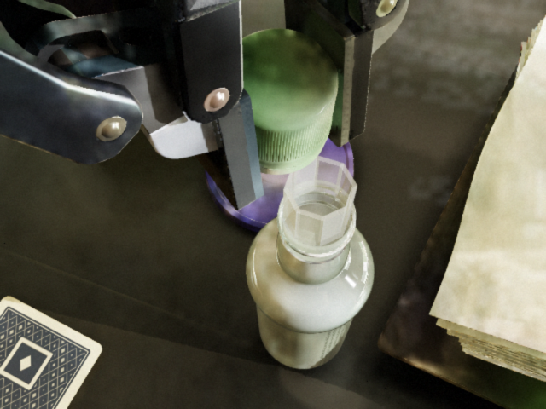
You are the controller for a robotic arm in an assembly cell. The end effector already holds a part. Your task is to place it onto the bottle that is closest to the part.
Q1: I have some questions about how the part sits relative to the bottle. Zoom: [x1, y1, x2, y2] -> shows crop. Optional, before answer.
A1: [110, 0, 400, 290]
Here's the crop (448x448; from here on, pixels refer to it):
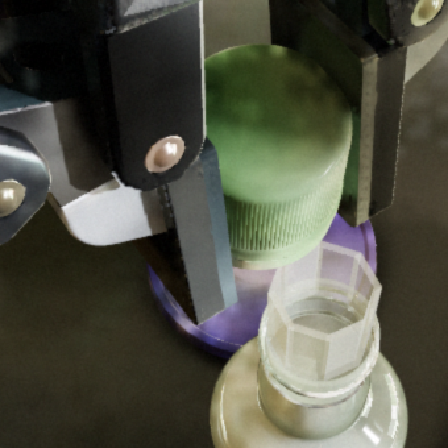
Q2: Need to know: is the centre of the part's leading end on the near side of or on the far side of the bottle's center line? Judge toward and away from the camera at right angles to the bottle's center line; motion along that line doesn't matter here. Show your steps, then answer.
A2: Lower end at (255, 198), bottle at (325, 289)
Gap along the axis ≈ 27.3 mm
Pushed straight on, it lands at (256, 279)
Its miss has a component of 6.2 px to the far side
Scale that way ≈ 4.86 px/mm
Offset = 6.2 / 4.86 = 1.3 mm
=> Far side
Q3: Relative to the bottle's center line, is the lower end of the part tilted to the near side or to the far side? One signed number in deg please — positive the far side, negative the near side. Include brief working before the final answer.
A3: Lower end at (255, 198)
20 mm back along its center line: (259, 127)
If it were straight, that would be at (254, 119)
The difference has a component of 7.7 px to the near side
At about 5.94 px/mm, that's 7.7 / 5.94 = 1.3 mm
Its back end leans asin(1.3 / 20) = 4° that way, so its lower end points to the far side
=> +4
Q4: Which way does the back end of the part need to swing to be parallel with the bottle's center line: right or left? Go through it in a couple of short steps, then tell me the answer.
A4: Lower end at (255, 198)
20 mm back along its center line: (259, 127)
If it were straight, that would be at (254, 119)
The difference has a component of 6.0 px right
At about 7.29 px/mm, that's 6.0 / 7.29 = 0.8 mm
Its back end leans asin(0.8 / 20) = 2° that way, so its lower end points left
=> Left
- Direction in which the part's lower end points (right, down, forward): [-0.02, 0.37, 0.93]
